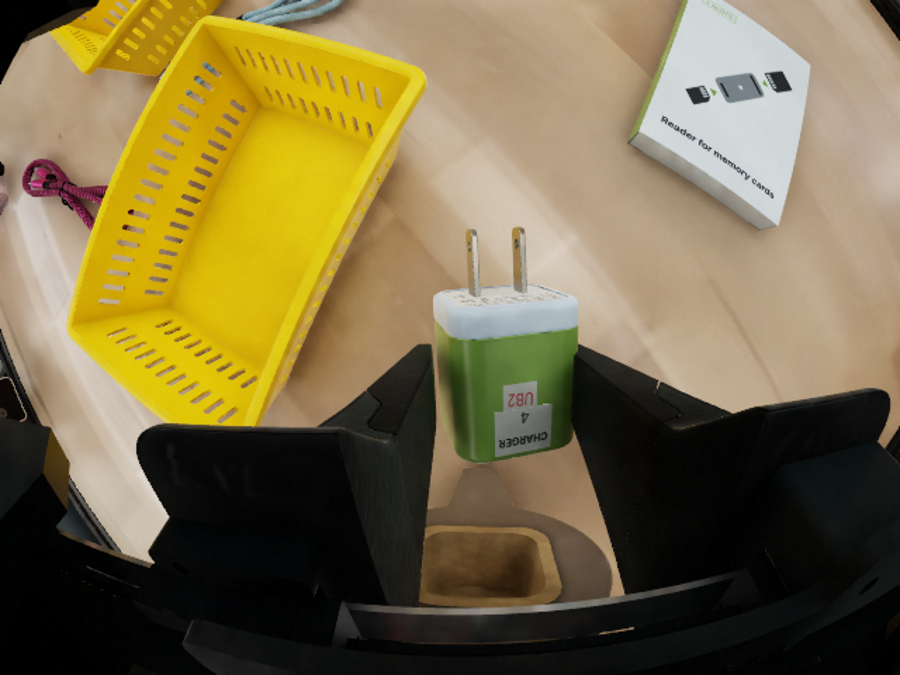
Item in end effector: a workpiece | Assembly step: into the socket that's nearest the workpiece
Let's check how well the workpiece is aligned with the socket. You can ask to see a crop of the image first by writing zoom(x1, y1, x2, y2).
zoom(270, 115, 830, 675)
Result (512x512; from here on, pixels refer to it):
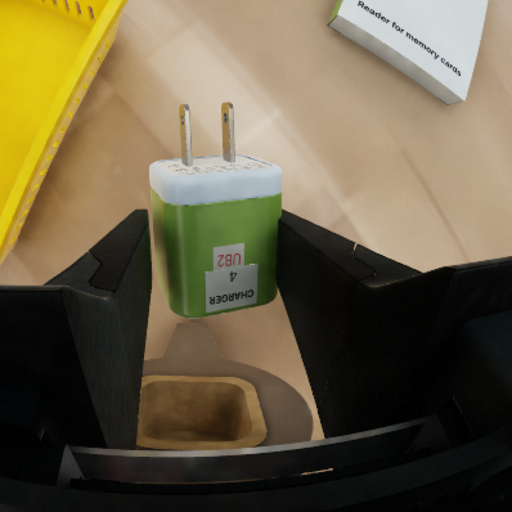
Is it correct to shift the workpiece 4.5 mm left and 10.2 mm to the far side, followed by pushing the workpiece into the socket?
No. That move goes the wrong way. Tilt the workpiece's back end 3° right and 11° to the far side, pivoting on its leading end. Roll it 15° clockwise, as seen from its back end. Move the workpiece 4.5 mm left and 10.2 mm to the near side. Then slide it straight in.
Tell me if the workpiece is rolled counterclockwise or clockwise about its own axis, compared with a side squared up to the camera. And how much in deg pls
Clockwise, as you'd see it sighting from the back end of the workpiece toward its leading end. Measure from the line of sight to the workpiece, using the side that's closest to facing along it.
counterclockwise, 18°
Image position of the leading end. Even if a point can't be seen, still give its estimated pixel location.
(214, 290)
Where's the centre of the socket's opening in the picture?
(193, 408)
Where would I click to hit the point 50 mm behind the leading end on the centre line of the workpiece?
(210, 125)
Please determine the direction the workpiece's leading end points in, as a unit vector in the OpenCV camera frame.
[0.06, 0.96, 0.26]
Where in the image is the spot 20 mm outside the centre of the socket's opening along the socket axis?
(196, 353)
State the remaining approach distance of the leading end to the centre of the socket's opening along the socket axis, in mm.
37.2 mm
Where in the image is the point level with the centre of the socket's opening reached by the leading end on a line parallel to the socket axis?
(208, 392)
